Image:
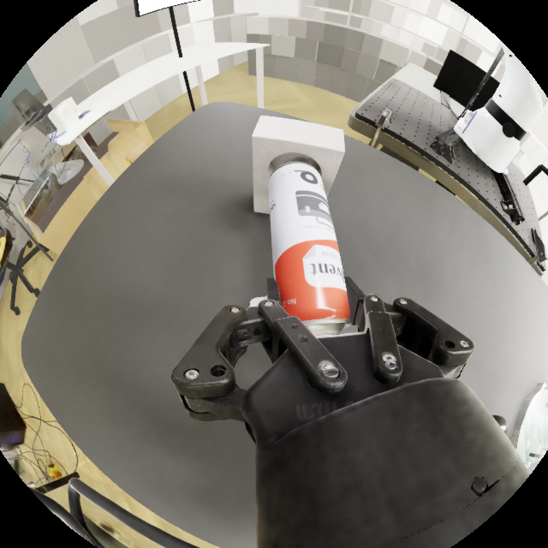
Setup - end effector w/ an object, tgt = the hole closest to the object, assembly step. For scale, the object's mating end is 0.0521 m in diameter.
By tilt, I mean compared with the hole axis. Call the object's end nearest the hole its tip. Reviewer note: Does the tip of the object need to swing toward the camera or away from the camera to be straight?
The tip needs to swing 4° toward the camera.

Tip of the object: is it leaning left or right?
Left.

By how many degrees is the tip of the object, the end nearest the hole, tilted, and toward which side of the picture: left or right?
12° to the left

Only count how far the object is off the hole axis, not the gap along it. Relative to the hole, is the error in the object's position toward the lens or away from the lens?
Away from the lens

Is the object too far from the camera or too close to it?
Too far from the camera, by 3 mm.
